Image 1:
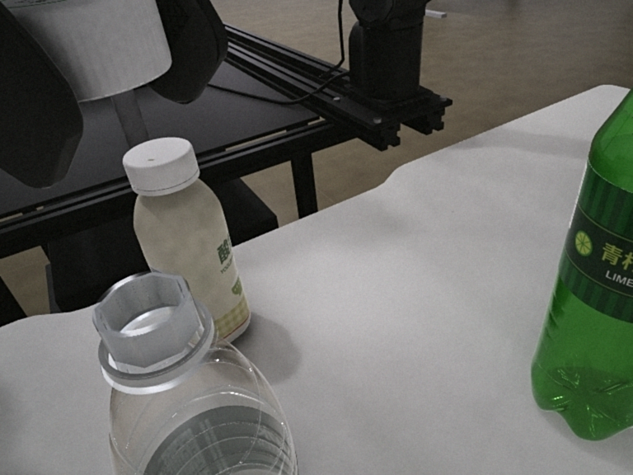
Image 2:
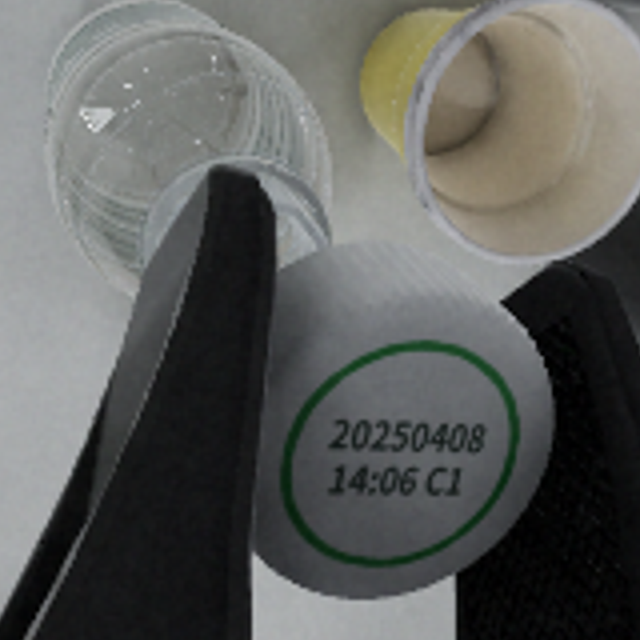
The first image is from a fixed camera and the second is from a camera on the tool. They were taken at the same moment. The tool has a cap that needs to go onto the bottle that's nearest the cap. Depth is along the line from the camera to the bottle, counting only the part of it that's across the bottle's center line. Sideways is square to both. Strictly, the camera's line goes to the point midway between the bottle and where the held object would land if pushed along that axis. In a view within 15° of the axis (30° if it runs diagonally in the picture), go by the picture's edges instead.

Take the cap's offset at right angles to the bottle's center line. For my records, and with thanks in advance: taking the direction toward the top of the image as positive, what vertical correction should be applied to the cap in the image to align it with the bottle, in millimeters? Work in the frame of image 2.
-9.2 mm

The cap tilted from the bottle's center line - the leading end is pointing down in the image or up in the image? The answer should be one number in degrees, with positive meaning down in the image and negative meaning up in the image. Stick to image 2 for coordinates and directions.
-0.4
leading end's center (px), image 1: (90, 77)
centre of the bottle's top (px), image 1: (141, 300)
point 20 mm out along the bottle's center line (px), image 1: (114, 240)
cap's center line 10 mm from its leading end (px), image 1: (68, 21)
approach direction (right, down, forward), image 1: [0.10, 0.80, 0.59]
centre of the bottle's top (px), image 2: (255, 277)
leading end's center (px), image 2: (357, 386)
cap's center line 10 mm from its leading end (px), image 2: (389, 434)
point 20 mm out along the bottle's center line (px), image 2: (284, 326)
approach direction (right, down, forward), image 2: [-0.34, -0.29, 0.89]
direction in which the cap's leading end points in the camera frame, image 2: [-0.34, -0.30, 0.89]
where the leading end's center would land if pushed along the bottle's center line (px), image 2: (247, 221)
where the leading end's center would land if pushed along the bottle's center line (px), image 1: (175, 298)
